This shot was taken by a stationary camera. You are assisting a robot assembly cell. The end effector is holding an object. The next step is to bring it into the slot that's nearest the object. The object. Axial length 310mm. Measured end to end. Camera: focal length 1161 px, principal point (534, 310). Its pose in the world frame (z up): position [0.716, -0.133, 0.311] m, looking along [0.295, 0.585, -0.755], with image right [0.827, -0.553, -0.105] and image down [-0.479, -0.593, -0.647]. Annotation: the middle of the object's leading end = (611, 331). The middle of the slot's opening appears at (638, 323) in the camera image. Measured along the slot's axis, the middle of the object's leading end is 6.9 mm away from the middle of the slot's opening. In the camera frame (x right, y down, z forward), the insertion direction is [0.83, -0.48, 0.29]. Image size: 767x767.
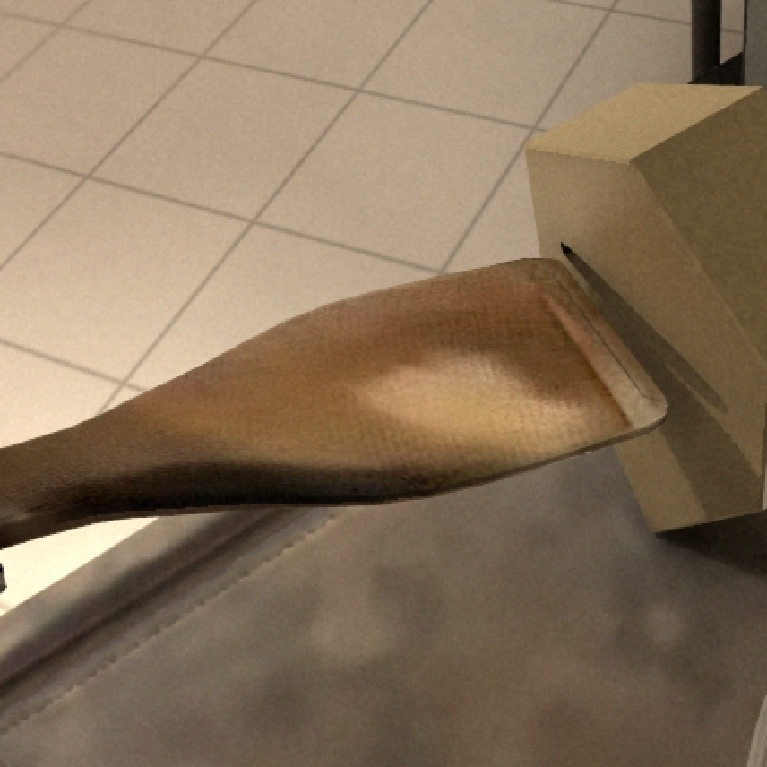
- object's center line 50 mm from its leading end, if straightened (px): (428, 440)
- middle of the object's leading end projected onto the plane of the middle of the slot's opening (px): (635, 317)
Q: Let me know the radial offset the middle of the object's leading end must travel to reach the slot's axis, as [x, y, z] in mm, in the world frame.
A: [0.0, -1.1, -1.5]
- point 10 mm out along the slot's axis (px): (604, 344)
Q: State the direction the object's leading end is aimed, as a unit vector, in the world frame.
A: [0.96, -0.11, -0.26]
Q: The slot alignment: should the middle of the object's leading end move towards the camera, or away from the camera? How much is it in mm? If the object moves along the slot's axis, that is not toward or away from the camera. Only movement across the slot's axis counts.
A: away, 1 mm
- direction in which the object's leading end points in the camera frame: [0.88, -0.23, 0.42]
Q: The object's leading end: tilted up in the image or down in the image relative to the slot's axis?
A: down
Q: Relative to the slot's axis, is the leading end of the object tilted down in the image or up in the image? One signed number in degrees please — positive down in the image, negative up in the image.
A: 14
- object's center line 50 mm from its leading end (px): (414, 386)
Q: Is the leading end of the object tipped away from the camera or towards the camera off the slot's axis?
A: away
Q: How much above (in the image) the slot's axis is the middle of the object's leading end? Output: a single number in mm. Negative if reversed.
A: 2
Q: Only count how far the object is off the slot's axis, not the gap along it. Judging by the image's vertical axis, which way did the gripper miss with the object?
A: Up
